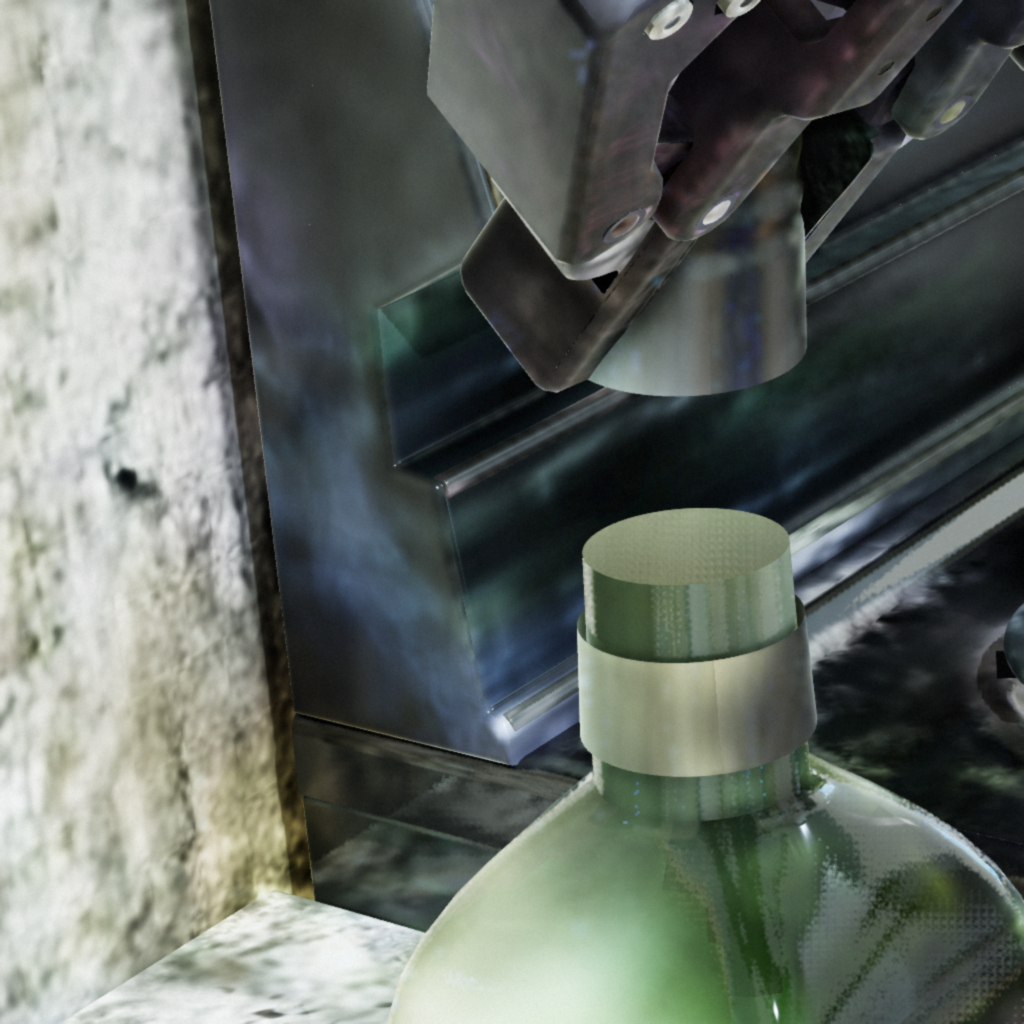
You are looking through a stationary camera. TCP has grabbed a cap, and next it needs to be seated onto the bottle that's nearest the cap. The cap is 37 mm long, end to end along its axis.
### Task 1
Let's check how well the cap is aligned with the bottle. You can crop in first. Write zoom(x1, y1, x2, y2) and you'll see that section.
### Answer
zoom(370, 140, 910, 680)
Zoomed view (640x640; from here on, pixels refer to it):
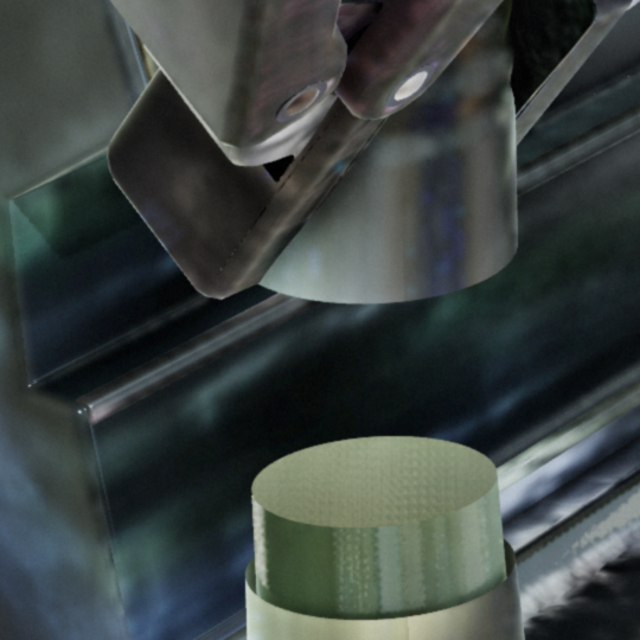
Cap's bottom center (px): x=374, y=246
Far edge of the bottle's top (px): x=371, y=436
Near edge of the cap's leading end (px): x=378, y=303
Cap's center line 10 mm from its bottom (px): x=371, y=160
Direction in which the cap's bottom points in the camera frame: [0.06, 0.90, 0.43]
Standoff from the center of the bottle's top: 29 mm
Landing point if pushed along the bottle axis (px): x=391, y=494
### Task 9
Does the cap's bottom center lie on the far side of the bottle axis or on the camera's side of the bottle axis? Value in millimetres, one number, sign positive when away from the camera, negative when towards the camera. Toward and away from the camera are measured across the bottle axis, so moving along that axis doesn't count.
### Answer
-5
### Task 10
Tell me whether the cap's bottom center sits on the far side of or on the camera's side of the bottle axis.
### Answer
Camera's side
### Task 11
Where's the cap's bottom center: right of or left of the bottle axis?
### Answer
Right
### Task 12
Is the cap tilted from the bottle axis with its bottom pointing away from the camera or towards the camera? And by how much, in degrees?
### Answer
Away, 5 deg
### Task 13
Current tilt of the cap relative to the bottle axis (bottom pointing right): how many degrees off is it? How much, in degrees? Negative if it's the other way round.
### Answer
-2
